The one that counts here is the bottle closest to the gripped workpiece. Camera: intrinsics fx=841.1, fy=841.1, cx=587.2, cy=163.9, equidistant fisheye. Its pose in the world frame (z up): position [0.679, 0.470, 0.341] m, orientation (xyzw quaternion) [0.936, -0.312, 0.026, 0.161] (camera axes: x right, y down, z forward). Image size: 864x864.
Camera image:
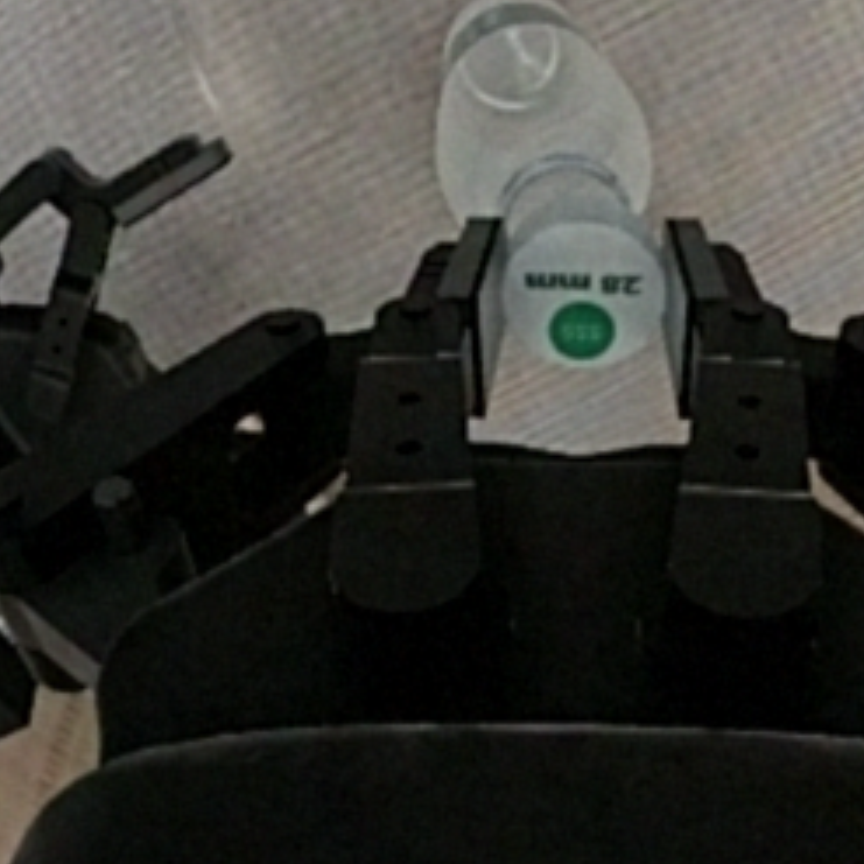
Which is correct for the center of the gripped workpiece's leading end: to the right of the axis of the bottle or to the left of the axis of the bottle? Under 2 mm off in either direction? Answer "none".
none
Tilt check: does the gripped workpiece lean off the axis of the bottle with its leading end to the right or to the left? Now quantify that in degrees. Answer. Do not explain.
right, 8°
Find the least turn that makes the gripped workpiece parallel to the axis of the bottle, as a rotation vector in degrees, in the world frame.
[6, 6, 0]
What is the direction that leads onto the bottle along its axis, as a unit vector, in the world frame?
[0.00, 0.00, -1.00]
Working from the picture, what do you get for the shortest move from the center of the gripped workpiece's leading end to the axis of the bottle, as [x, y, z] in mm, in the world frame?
[-1.4, -1.9, 0.0]
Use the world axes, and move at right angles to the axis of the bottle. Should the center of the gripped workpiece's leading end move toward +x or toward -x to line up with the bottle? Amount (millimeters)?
-x, 1.4 mm
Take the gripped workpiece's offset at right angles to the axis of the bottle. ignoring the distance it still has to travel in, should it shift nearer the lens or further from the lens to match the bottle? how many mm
further from the lens, 2.2 mm
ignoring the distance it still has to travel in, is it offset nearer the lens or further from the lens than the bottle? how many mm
nearer the lens, 2.2 mm
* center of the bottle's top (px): x=572, y=248
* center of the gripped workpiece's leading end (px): x=583, y=268
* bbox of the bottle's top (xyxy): [511, 190, 632, 303]
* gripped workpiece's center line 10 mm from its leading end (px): x=583, y=289
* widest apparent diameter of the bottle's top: 122 px
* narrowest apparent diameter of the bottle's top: 111 px
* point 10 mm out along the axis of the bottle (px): x=579, y=266
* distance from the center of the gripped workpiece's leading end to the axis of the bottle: 2.3 mm
